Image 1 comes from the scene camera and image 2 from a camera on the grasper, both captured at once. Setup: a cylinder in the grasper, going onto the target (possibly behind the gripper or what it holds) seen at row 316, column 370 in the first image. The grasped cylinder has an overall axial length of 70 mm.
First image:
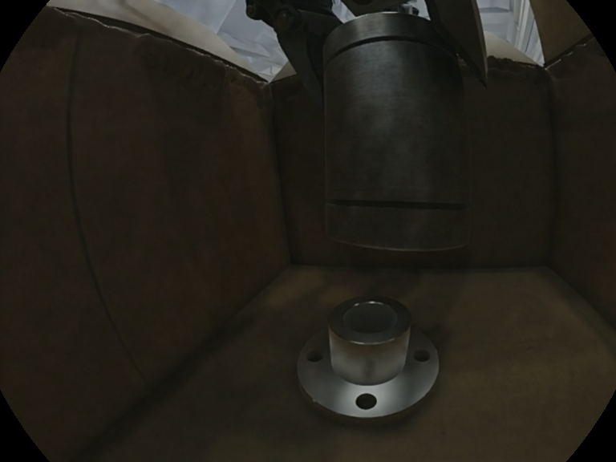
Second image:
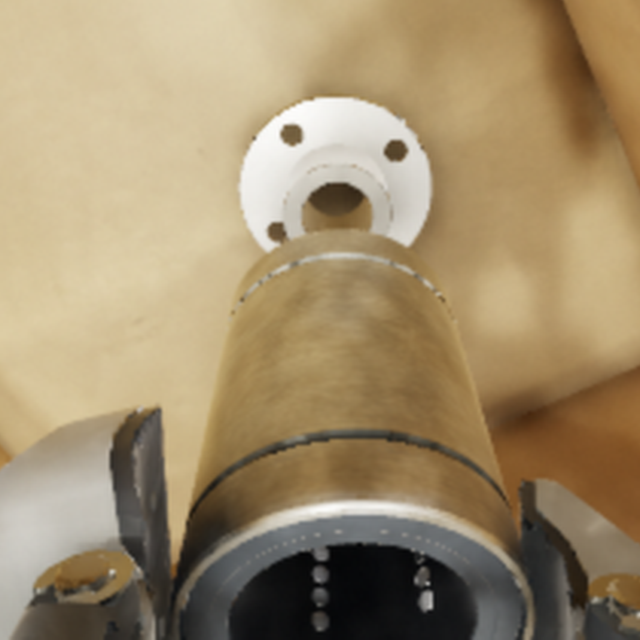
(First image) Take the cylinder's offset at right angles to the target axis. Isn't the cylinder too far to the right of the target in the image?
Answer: Yes
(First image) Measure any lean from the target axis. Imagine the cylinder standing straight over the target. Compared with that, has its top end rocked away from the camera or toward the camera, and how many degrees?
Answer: Away from the camera, 7 degrees.
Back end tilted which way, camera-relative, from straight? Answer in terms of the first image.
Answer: Away from the camera.
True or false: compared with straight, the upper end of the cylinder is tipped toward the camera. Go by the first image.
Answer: False
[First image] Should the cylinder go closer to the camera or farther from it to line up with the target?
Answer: Closer
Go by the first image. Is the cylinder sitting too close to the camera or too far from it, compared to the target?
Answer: Too far
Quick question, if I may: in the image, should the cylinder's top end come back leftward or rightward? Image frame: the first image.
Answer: It should come back 4° leftward.
